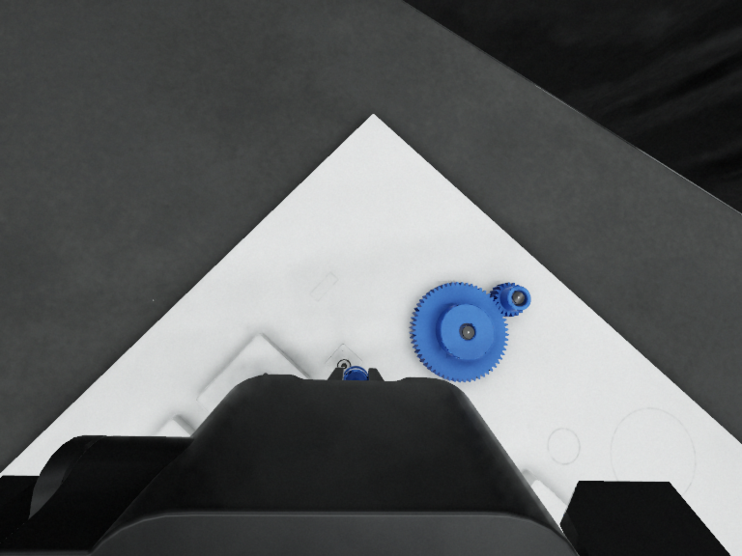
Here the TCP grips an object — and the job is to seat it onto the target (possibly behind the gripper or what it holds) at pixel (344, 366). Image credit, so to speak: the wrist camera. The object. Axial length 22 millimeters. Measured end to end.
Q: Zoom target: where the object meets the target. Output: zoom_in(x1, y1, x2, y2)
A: zoom_in(300, 330, 400, 430)
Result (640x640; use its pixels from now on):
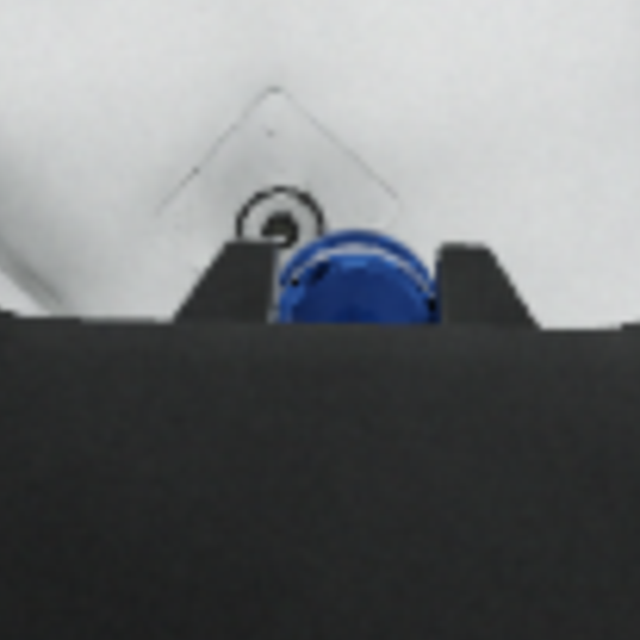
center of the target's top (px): [280, 234]
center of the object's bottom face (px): [355, 316]
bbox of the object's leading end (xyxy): [269, 227, 441, 406]
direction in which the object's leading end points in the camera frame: [-0.04, 0.17, 0.99]
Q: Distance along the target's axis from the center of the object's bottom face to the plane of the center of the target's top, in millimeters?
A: Can't tell exactly when looking along the axis: roughly 0 to 19 mm. A look from the side would settle it.
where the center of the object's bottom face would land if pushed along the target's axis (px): [346, 287]
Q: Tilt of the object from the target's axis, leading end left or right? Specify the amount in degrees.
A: Hard to tell from this view: probably between 15° left and 21° right. A closer look or another angle would help.
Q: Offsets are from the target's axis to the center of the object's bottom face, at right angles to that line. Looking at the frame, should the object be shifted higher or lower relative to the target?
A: Higher
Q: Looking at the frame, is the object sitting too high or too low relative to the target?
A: Too low
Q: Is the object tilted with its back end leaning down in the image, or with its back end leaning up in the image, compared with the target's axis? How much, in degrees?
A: Unclear from this view: probably between 8° up and 27° down. I'd look again from closer, or from another side.
